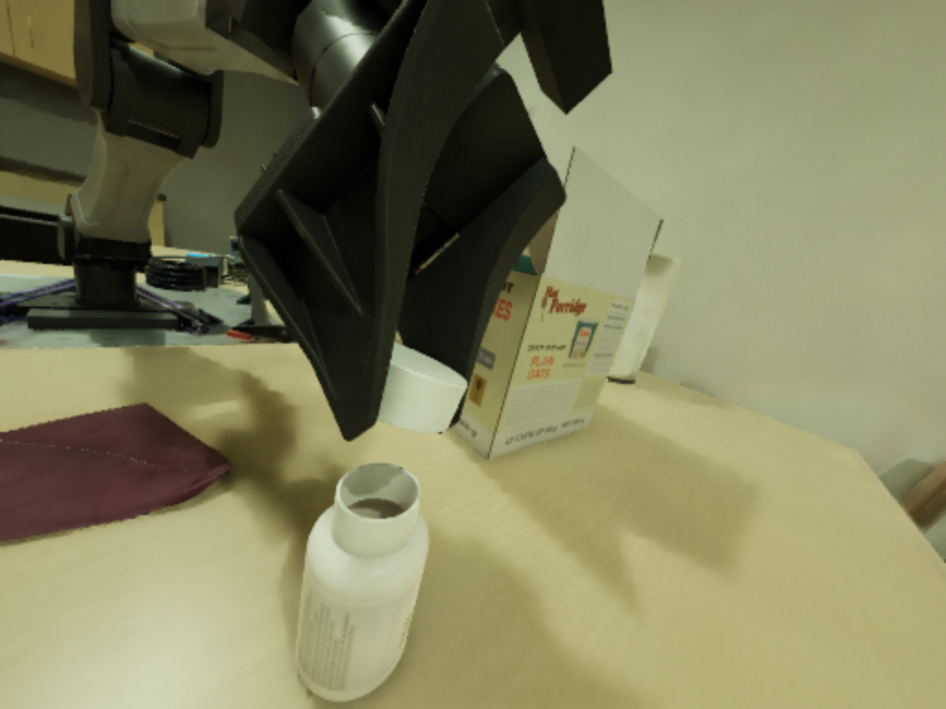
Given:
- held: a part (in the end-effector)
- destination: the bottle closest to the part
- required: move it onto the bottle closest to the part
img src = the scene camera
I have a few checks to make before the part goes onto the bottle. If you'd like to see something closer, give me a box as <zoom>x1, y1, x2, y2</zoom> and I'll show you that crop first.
<zoom>260, 310, 530, 580</zoom>
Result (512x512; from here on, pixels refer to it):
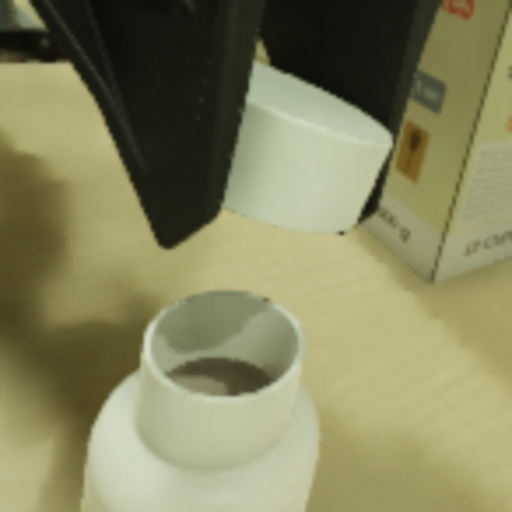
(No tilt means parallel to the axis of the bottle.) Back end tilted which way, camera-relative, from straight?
Away from the camera.
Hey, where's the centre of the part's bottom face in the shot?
[255, 176]
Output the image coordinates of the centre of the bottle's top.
[227, 338]
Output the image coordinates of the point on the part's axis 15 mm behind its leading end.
[285, 108]
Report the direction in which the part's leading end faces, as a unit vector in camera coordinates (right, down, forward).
[-0.42, 0.90, 0.07]
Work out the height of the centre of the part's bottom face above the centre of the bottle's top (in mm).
39.7 mm
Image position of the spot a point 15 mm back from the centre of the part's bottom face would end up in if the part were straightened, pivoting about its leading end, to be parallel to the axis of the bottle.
[267, 106]
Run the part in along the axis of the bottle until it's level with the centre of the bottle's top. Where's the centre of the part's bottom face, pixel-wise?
[225, 339]
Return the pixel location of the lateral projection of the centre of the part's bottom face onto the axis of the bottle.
[257, 175]
